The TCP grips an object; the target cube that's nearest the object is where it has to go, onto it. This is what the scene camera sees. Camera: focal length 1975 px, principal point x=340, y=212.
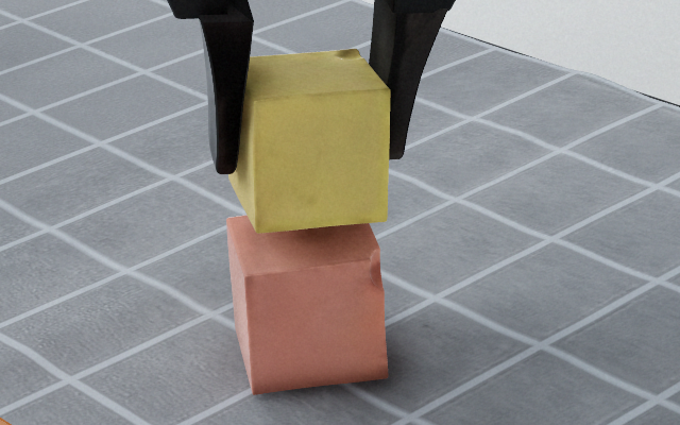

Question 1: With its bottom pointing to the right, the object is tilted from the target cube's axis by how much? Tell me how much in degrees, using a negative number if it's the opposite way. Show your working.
Bottom at x=306, y=201
30 mm back along its center line: x=309, y=90
If it were straight, that would be at x=299, y=92
The difference has a component of 9.6 px to the right
At about 4.04 px/mm, that's 9.6 / 4.04 = 2.4 mm
Its upper end leans asin(2.4 / 30) = 5° that way, so its bottom points to the left
So: -5
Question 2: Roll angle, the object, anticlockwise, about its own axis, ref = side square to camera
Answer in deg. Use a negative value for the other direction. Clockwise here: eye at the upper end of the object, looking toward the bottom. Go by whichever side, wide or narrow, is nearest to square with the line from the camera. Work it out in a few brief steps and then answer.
Across its bottom, its midline runs from x=241, y=206 to x=371, y=196
Square to the camera, that would run from x=239, y=199 to x=373, y=202
So it's rolled about 14° anticlockwise
So: 14
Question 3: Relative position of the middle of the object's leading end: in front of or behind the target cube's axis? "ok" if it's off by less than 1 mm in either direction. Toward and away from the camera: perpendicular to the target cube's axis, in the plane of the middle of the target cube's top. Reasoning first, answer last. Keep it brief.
Bottom at x=306, y=201, target cube at x=303, y=235
Gap along the axis ≈ 8.0 mm
Pushed straight on, it lands at x=308, y=229
Its miss has a component of 6.1 px away from the viewer
Scale that way ≈ 1.77 px/mm
Offset = 6.1 / 1.77 = 3.4 mm
So: Behind
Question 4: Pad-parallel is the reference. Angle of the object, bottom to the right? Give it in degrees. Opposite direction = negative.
0
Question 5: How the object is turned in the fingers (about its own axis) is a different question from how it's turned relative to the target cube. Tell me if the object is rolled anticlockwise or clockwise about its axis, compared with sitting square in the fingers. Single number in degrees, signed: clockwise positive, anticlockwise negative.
-6
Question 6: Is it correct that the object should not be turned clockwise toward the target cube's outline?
No
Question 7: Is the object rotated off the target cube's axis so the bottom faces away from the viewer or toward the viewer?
Toward
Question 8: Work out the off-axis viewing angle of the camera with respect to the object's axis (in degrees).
66°
